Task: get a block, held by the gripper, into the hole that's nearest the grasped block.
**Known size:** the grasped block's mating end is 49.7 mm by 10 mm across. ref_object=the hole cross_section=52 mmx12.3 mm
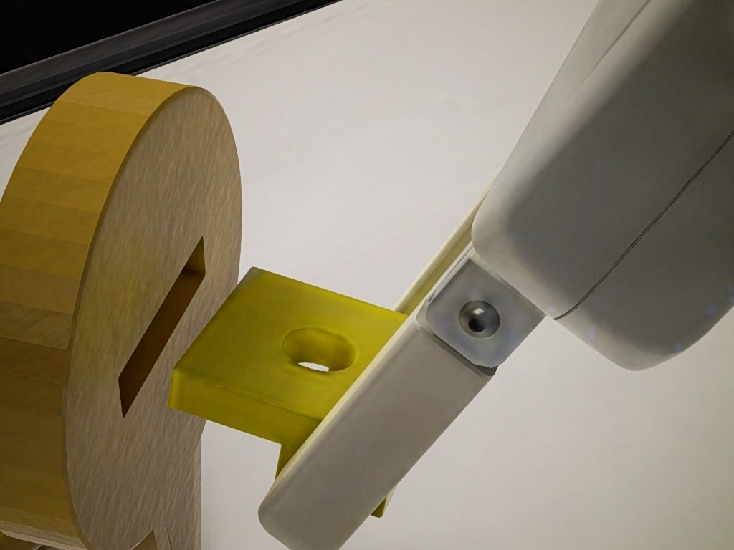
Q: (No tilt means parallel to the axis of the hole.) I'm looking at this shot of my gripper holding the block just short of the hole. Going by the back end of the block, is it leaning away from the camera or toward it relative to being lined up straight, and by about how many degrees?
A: Away from the camera, 3°
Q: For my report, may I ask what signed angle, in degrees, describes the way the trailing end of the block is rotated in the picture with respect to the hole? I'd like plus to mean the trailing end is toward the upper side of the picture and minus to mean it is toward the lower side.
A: -7°
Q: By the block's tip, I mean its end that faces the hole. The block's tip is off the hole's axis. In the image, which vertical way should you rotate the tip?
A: Down
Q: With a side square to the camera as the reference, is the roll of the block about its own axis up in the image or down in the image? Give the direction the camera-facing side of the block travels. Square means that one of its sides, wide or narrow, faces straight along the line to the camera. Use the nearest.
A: Down
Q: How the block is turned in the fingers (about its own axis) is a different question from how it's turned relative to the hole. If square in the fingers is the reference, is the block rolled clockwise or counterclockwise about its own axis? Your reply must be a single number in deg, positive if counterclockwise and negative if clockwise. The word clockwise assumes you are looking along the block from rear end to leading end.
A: +1
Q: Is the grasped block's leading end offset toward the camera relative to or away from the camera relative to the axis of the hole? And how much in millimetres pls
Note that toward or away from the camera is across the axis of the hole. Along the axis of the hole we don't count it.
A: Away, 0.2 mm
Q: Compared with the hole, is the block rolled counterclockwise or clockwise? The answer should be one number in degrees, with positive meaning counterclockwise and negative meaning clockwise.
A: -11
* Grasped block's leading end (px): (211, 332)
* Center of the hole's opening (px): (164, 323)
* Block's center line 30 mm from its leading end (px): (336, 373)
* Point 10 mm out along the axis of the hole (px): (206, 331)
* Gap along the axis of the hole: 11.1 mm
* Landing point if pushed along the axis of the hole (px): (164, 323)
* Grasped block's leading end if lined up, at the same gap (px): (210, 332)
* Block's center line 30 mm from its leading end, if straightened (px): (338, 357)
